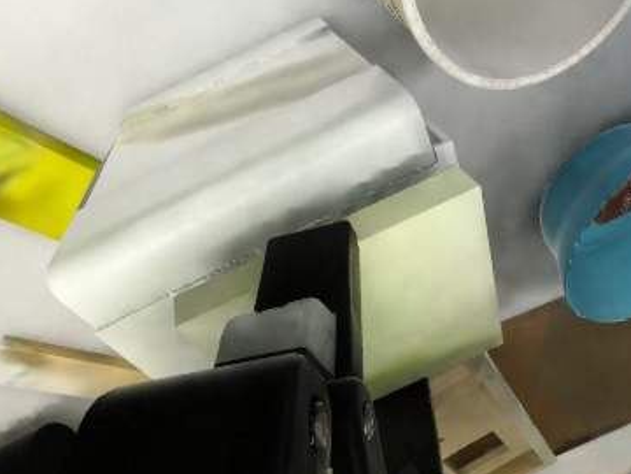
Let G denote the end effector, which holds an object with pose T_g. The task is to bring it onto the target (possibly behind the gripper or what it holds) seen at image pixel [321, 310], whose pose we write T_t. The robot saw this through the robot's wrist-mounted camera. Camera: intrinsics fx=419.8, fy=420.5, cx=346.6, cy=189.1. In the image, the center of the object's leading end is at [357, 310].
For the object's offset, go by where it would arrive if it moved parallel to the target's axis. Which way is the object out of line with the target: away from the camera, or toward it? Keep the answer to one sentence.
It is out of line toward the camera.
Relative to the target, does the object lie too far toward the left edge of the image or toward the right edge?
It lies too far toward the right edge.
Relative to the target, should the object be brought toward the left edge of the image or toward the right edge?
It should be brought toward the left edge.
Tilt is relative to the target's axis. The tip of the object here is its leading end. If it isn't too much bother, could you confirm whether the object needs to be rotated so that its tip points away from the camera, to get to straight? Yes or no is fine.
Yes
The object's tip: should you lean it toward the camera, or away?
away
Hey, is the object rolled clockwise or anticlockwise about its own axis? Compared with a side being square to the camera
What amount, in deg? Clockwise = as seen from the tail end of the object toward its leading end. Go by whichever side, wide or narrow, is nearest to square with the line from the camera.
8° anticlockwise
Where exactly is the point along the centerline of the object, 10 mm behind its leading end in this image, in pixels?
[367, 338]
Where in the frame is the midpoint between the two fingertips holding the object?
[363, 293]
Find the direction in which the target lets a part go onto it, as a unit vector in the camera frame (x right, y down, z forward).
[-0.26, -0.51, 0.82]
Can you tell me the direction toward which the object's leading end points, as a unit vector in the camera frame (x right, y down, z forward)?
[-0.25, -0.58, 0.78]
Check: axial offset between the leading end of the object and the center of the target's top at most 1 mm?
No
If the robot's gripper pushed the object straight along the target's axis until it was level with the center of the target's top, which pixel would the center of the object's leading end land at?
[346, 282]
